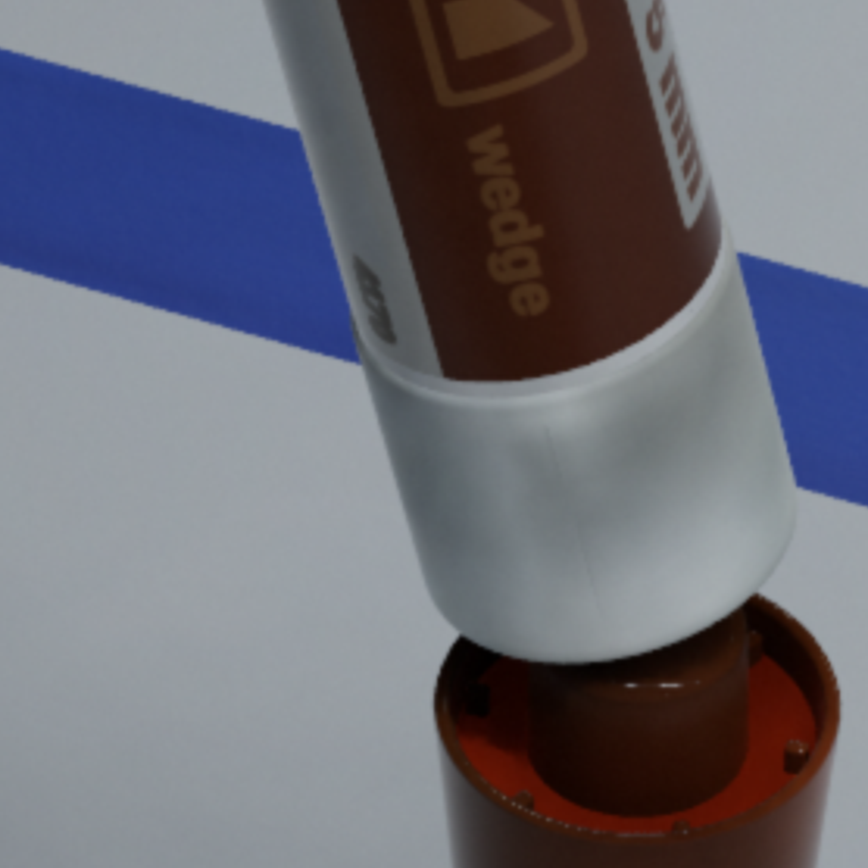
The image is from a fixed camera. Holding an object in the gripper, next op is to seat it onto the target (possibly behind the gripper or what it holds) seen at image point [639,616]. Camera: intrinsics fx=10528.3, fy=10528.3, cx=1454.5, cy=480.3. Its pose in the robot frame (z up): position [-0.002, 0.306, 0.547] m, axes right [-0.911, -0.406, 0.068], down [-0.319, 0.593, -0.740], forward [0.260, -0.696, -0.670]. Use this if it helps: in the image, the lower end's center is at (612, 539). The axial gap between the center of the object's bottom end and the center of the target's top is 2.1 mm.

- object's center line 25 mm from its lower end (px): (497, 120)
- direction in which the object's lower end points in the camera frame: [0.16, 0.76, 0.63]
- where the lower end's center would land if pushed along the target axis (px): (611, 572)
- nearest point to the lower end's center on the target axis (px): (640, 584)
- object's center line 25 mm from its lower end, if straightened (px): (619, 129)
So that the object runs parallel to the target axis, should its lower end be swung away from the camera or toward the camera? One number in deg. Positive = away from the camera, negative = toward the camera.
+3
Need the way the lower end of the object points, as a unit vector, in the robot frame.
[-0.22, -0.06, -0.97]
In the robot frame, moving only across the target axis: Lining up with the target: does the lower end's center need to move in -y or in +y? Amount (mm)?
+y, 2.1 mm
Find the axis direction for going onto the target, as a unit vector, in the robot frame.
[0.00, 0.00, -1.00]
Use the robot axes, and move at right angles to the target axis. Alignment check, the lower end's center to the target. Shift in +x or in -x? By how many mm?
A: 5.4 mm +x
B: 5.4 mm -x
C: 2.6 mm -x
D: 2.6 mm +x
C
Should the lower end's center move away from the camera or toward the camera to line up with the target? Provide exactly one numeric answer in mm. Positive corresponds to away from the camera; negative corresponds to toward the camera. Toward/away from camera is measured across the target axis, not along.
-3.0
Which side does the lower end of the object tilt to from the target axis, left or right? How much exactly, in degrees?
right, 13 degrees
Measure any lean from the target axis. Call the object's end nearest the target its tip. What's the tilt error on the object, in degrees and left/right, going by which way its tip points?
13° right
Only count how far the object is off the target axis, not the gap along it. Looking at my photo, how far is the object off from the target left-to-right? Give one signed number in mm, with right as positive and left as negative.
-1.4 mm
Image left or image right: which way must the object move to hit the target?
Image right
